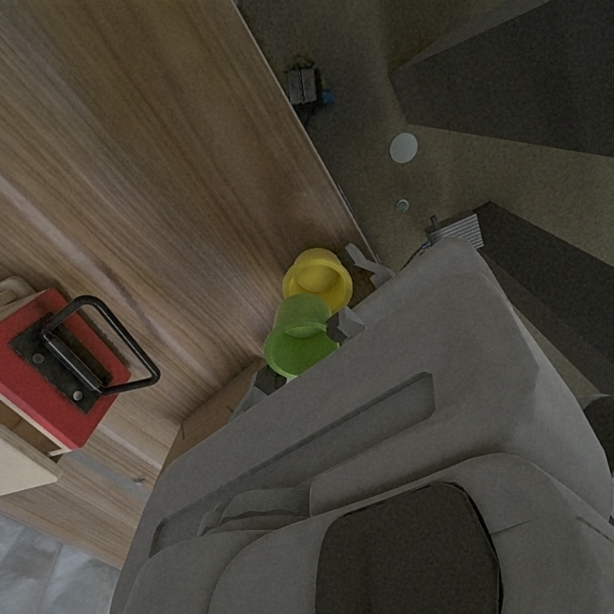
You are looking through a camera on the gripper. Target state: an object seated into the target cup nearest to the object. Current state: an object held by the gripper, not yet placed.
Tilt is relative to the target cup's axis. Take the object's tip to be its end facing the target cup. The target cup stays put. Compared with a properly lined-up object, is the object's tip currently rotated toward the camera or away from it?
The tip is rotated 3.5° toward the camera.

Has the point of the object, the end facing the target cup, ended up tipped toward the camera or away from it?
Toward the camera

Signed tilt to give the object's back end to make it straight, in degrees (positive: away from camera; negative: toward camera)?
-3.5°

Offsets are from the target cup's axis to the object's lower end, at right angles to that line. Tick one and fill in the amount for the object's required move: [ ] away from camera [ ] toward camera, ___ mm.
Toward camera, 4.9 mm

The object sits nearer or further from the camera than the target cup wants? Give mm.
Further, 4.9 mm.

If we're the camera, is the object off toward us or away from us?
away from us

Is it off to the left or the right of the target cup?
left

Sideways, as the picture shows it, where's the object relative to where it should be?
Too far left

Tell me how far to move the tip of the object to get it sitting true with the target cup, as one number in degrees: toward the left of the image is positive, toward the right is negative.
-3.5°

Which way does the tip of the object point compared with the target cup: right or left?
Left
